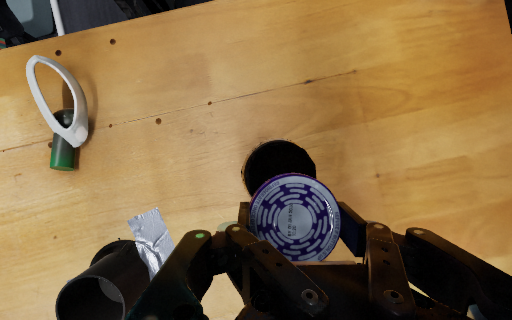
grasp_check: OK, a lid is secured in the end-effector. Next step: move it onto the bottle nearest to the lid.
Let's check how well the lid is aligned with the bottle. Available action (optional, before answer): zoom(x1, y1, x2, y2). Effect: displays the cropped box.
zoom(160, 80, 400, 320)
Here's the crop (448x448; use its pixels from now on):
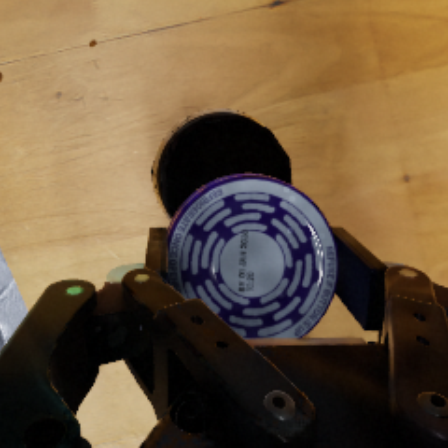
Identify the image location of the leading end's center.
(247, 259)
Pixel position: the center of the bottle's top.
(226, 181)
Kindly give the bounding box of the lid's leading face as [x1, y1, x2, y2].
[161, 173, 332, 347]
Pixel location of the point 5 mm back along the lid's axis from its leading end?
(250, 262)
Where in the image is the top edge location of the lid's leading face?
(246, 173)
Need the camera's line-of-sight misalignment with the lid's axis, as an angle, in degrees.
16.4
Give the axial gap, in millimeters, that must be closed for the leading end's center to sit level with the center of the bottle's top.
Hard to tell when looking along the axis: roughly 19 to 38 mm. A look from the side would help.
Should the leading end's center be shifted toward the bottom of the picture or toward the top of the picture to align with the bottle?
Up
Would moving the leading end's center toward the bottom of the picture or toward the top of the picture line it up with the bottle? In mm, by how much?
28.4 mm up
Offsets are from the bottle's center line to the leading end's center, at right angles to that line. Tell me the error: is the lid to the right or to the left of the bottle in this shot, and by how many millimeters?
To the right, 5.6 millimeters
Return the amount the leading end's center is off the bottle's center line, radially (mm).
28.9
